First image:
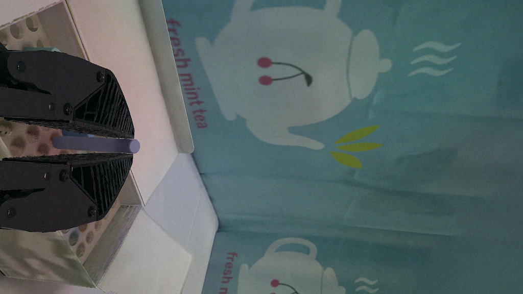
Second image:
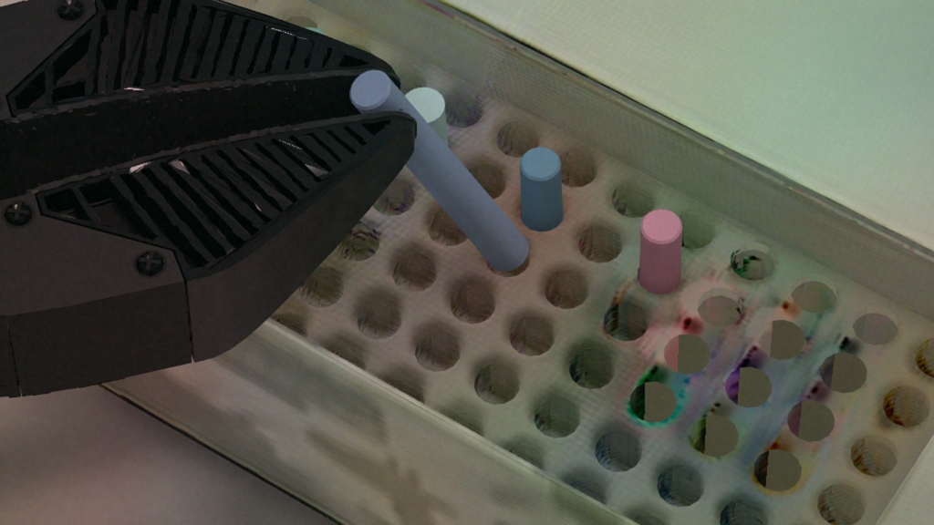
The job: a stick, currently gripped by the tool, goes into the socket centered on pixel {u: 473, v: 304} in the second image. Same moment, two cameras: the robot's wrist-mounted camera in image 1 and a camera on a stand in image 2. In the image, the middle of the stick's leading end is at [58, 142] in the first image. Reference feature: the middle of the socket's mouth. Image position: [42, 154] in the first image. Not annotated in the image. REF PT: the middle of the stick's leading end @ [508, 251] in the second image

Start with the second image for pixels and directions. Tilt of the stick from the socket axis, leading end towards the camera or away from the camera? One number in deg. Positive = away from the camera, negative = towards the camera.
5
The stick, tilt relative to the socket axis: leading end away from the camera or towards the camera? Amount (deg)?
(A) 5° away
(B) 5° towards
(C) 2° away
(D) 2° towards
A
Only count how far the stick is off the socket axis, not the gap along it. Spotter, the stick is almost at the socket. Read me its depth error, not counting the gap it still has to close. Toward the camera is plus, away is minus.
-9.9 mm
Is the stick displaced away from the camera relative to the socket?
Yes
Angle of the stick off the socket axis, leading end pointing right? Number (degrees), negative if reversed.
19
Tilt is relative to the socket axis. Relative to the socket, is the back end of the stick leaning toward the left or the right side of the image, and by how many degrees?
Toward the left side, 19 degrees
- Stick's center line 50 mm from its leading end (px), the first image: [110, 145]
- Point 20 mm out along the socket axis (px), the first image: [71, 155]
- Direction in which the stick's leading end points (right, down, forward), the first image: [-0.88, -0.04, 0.48]
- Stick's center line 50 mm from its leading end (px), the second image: [412, 139]
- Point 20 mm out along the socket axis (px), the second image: [469, 249]
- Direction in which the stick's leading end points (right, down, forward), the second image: [0.36, 0.40, 0.84]
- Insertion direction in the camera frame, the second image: [0.04, 0.52, 0.85]
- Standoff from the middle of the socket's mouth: 2.6 mm
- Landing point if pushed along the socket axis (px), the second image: [508, 258]
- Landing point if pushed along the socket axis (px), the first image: [55, 142]
